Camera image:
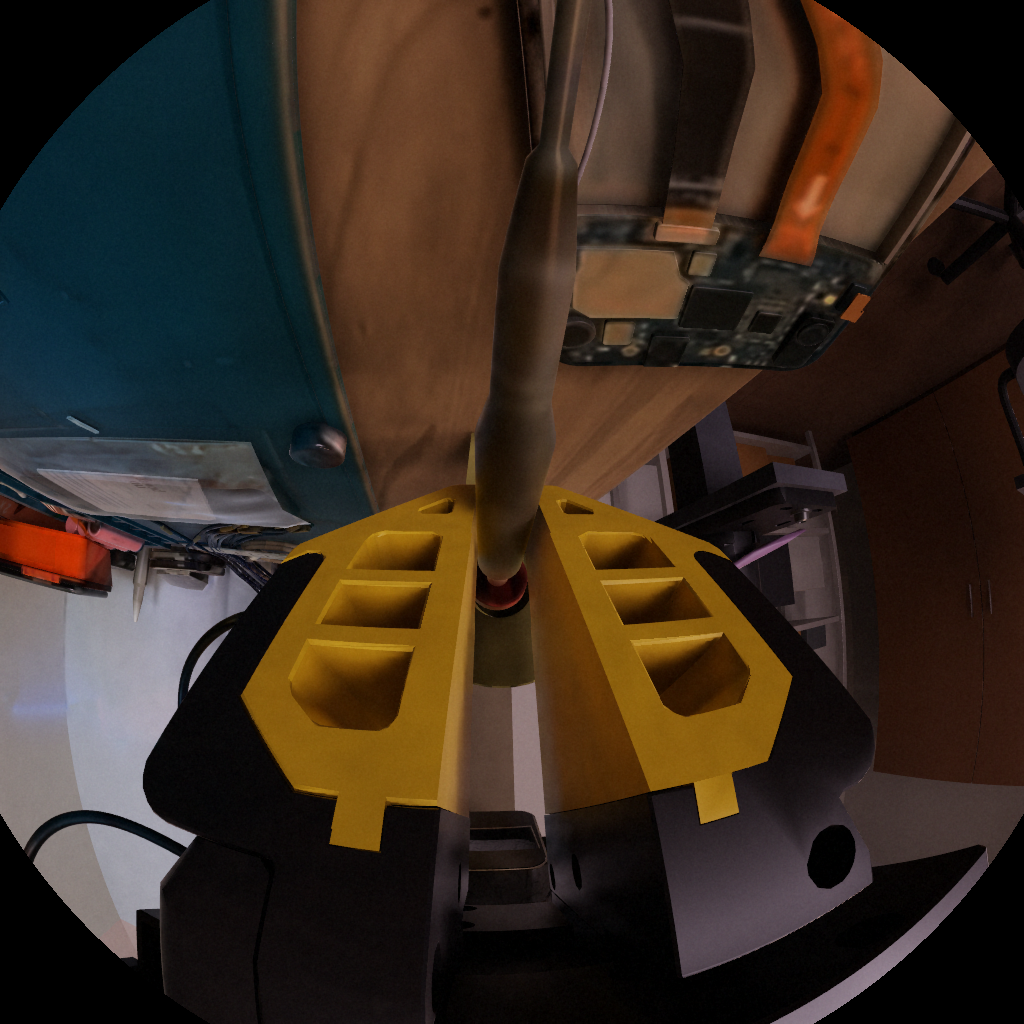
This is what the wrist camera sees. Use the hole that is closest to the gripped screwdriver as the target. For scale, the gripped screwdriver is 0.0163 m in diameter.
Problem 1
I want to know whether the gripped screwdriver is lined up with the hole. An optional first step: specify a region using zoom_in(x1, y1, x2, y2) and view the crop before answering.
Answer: zoom_in(400, 490, 550, 640)
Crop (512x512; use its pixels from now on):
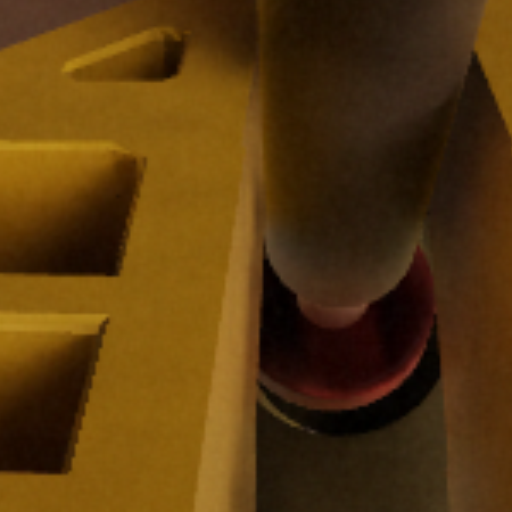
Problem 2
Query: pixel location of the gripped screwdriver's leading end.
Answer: (330, 316)
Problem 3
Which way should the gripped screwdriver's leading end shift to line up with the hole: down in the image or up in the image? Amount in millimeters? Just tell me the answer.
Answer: 0.3 mm up
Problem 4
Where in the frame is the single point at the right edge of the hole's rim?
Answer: (455, 321)
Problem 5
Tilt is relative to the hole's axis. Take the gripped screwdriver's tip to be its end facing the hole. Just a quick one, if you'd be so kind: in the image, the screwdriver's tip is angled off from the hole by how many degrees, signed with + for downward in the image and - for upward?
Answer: +10°
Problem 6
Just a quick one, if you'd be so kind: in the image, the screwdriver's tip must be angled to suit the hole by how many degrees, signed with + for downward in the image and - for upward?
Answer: -10°
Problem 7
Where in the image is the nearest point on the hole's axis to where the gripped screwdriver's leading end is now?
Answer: (334, 312)
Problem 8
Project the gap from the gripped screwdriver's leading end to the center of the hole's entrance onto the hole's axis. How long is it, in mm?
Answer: Can't tell exactly from nearly end-on: about 0 to 11 mm. A side view would settle it.
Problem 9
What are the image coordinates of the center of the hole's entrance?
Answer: (340, 321)
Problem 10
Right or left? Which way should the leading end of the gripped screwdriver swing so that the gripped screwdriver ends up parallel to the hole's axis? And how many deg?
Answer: 5° right
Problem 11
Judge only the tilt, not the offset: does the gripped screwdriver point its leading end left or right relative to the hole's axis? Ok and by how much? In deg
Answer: 5° left
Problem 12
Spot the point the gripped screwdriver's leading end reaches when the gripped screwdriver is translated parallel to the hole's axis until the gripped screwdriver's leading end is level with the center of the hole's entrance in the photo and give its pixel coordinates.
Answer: (336, 324)
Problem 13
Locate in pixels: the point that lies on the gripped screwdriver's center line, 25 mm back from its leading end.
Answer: (342, 215)
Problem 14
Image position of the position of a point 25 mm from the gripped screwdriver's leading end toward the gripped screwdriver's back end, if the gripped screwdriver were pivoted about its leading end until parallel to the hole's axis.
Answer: (305, 279)
